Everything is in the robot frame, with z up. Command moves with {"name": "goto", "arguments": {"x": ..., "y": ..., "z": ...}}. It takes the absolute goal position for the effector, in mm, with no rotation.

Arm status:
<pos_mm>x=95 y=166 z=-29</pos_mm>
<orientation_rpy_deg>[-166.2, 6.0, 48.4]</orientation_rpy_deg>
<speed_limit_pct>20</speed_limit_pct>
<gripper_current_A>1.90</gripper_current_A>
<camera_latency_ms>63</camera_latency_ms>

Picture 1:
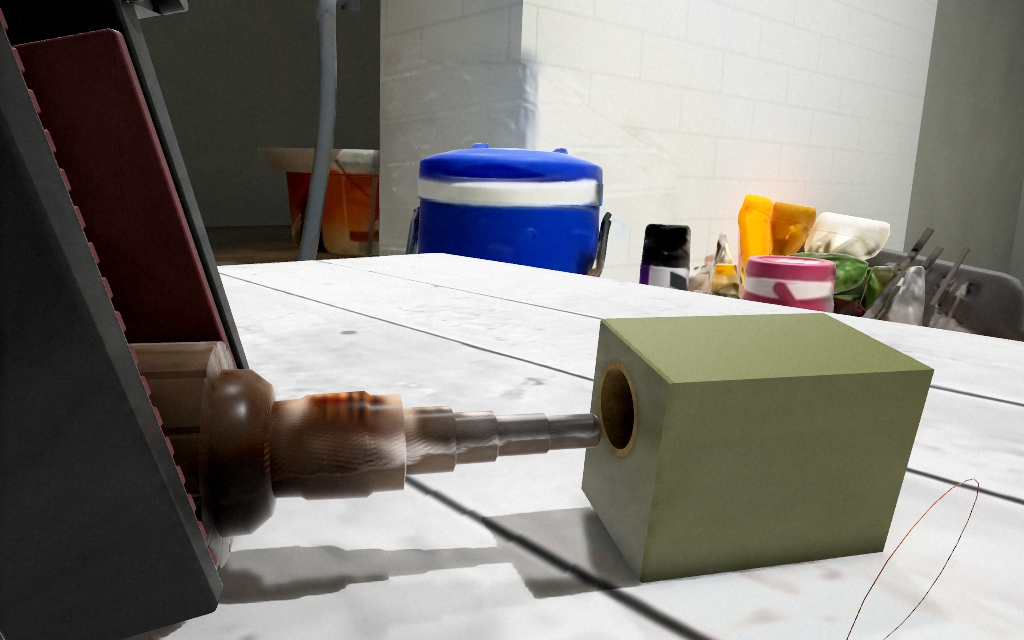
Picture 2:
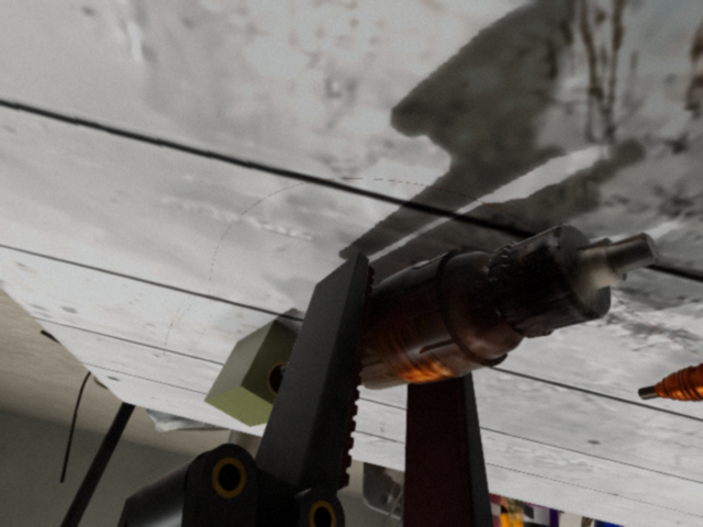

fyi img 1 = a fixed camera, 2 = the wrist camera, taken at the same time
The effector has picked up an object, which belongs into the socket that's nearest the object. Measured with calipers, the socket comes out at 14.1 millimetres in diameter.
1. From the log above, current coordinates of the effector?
x=95 y=166 z=-29
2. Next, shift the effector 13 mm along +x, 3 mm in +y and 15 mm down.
{"name": "goto", "arguments": {"x": 108, "y": 169, "z": -44}}
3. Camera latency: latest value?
63 ms
